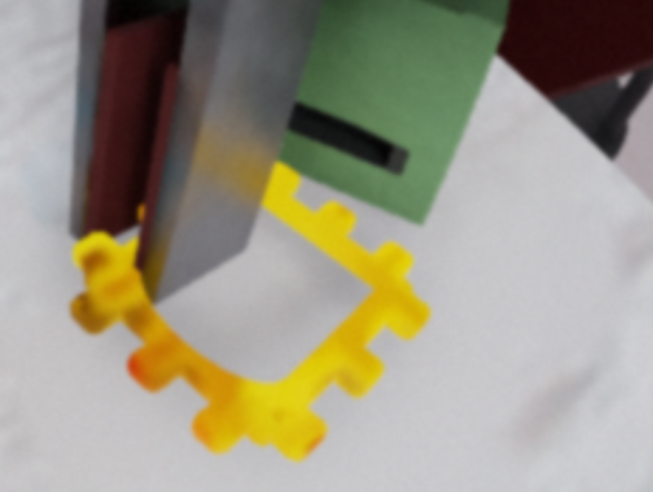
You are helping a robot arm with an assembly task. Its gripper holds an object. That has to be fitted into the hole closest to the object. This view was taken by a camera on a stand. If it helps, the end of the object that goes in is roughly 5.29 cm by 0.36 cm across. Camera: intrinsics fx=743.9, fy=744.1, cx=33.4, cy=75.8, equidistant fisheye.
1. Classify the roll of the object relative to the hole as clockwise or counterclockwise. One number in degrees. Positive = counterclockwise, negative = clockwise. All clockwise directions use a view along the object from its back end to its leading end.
0

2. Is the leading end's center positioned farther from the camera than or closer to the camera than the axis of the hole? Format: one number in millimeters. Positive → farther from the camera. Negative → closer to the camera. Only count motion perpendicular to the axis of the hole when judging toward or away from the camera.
6.3

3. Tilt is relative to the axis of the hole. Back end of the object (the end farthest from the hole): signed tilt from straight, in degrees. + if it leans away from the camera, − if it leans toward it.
6°

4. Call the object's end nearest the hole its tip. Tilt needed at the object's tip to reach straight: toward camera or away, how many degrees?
Away, 6°

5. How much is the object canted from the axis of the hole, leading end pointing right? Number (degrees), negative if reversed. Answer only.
15

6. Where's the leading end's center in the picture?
(344, 211)

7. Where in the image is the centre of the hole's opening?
(258, 102)

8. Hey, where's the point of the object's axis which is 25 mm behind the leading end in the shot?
(262, 282)

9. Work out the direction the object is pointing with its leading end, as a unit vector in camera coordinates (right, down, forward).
[0.79, -0.38, 0.47]

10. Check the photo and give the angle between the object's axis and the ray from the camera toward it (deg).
47

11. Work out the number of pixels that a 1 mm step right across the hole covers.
5.1

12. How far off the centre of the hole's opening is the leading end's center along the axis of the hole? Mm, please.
6.5 mm

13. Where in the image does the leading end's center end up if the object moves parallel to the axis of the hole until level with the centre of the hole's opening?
(354, 191)
